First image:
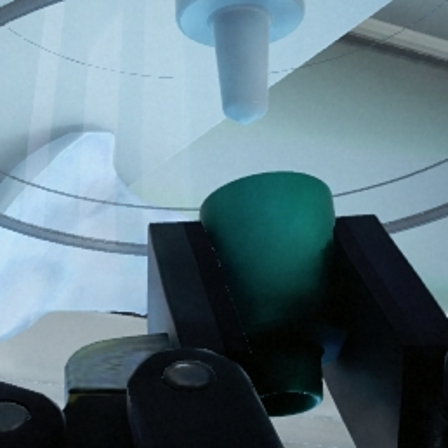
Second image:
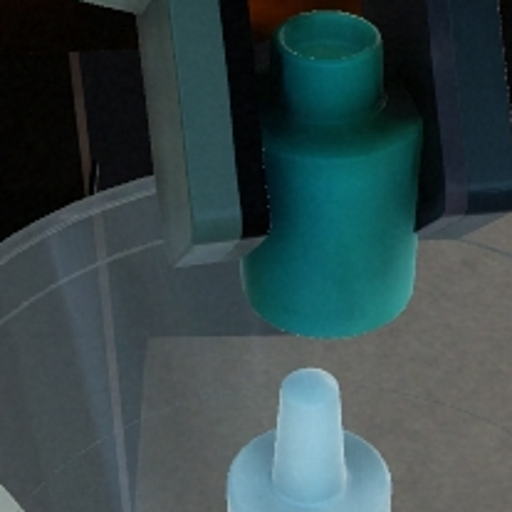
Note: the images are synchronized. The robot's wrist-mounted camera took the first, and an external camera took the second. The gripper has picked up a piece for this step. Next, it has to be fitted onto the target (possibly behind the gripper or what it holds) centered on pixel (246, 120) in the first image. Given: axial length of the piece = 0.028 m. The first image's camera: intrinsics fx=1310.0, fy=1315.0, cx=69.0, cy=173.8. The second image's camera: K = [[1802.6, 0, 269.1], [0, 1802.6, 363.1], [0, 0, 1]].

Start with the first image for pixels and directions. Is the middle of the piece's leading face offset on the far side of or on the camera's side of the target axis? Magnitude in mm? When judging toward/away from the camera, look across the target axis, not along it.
0.0 mm
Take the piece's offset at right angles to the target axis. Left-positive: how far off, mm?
-1.6 mm
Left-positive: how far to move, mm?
1.6 mm
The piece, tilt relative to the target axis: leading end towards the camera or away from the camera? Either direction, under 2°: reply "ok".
away
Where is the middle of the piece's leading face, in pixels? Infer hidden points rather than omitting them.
[263, 200]
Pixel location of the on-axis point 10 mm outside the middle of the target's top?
[250, 189]
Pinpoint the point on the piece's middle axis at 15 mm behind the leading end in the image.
[273, 307]
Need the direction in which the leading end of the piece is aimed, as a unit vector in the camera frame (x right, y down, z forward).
[-0.01, -0.88, 0.48]
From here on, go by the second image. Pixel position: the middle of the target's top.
[310, 377]
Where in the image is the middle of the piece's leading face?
[326, 287]
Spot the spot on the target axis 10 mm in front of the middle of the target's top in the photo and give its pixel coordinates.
[311, 304]
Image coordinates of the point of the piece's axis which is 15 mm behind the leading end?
[326, 156]
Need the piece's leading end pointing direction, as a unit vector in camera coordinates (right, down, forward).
[0.02, 0.79, 0.61]
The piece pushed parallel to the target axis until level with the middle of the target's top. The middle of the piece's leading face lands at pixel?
[324, 373]
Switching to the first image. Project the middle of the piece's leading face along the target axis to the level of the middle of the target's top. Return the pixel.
[258, 119]
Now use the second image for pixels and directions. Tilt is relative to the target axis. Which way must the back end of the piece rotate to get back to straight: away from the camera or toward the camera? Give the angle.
Toward the camera, 4.9°
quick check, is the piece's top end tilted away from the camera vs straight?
yes
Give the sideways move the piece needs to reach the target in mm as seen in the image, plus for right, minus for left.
-1.5 mm
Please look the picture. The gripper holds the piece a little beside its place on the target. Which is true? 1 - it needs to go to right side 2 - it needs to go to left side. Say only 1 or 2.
2
